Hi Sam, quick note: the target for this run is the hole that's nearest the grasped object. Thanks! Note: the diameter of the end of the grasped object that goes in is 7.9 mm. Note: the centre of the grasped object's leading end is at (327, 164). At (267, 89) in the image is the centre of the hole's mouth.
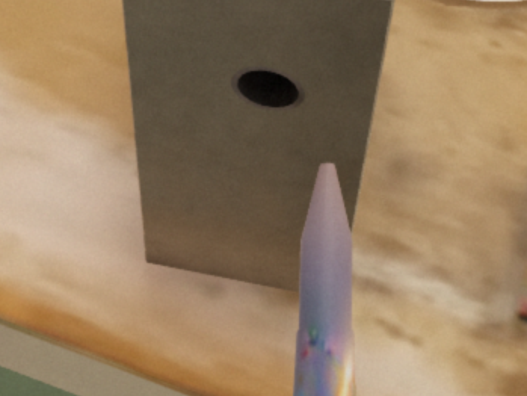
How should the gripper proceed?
Swing the grasped object's rear end 11° to the left and 13° toward the viewer, pivoting on its leading end. Shift the grasped object 10.0 mm to the left and 1.5 mm toward the viewer. Then slide it straight in.
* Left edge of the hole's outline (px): (236, 82)
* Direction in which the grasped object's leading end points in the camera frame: [0.01, -0.90, 0.43]
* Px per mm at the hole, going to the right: 7.3
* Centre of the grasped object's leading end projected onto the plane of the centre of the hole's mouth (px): (338, 111)
